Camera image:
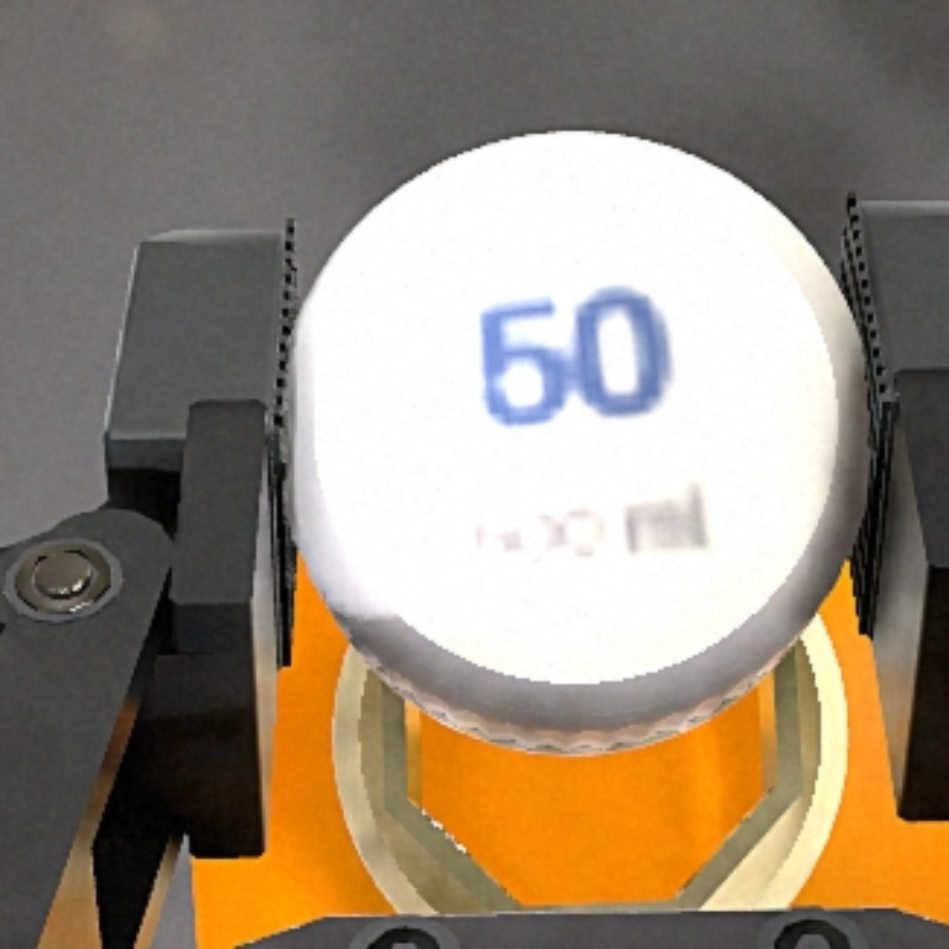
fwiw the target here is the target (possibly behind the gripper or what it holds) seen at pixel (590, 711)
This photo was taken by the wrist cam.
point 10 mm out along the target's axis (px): (591, 699)
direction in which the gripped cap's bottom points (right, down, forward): [-0.02, 0.29, 0.96]
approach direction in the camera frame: [0.00, 0.28, 0.96]
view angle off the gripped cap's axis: 8°
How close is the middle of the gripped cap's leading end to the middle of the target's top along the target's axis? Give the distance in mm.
Can't tell exactly from nearly end-on: about 0 to 14 mm. A look from the side would settle it.
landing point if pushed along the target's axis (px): (573, 487)
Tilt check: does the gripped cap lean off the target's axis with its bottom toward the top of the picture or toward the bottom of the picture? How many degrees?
0°
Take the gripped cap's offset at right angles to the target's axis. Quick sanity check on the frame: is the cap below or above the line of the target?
Above
